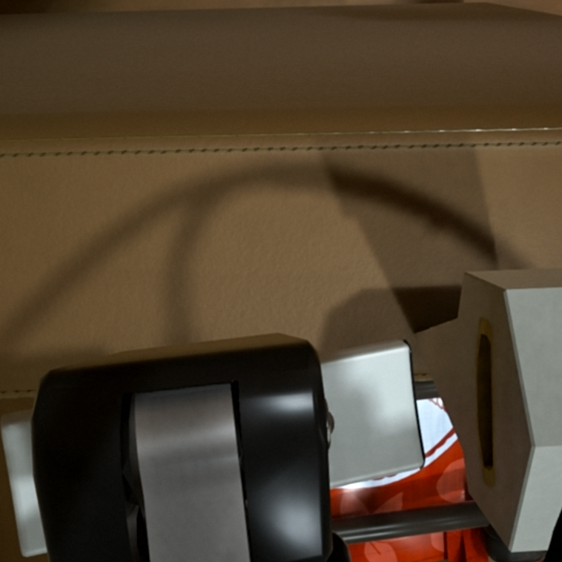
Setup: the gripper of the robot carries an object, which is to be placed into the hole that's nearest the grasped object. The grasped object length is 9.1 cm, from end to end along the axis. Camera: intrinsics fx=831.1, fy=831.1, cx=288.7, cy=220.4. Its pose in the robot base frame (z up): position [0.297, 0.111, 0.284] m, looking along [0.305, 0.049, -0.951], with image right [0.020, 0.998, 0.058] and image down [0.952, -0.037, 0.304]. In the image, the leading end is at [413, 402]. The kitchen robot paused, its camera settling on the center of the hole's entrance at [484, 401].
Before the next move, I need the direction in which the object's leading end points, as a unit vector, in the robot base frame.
[-0.07, 0.98, -0.18]
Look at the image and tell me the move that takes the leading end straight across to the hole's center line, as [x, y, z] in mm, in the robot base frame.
[11.3, 0.0, -18.1]
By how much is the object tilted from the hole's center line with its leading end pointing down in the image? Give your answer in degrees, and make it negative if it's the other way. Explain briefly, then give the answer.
Leading end at [413, 402]
50 mm back along its center line: [201, 446]
If it were straight, that would be at [197, 412]
The difference has a component of 33.8 px down in the image
At about 4.58 px/mm, that's 33.8 / 4.58 = 7.4 mm
Its rear end leans asin(7.4 / 50) = 9° that way, so its leading end points up in the image
So: -9
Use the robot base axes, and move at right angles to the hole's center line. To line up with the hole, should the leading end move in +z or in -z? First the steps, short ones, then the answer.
Move down in the image ≈ 0.5 mm, along [0.86, 0.00, 0.51]
Move away from the camera ≈ 21.3 mm, along [0.51, 0.00, -0.86]
z: 0.5 × 0.51 + 21.3 × -0.86 = -18.1 mm
So: -z
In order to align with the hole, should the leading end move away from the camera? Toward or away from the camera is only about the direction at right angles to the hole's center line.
yes
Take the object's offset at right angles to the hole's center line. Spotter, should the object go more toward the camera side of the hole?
No
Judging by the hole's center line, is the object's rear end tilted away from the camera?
no
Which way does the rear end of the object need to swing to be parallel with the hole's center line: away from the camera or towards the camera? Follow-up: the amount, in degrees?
away, 7 deg
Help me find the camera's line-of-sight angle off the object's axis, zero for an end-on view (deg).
73 deg
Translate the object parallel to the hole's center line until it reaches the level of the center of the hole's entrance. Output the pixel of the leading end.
[508, 397]
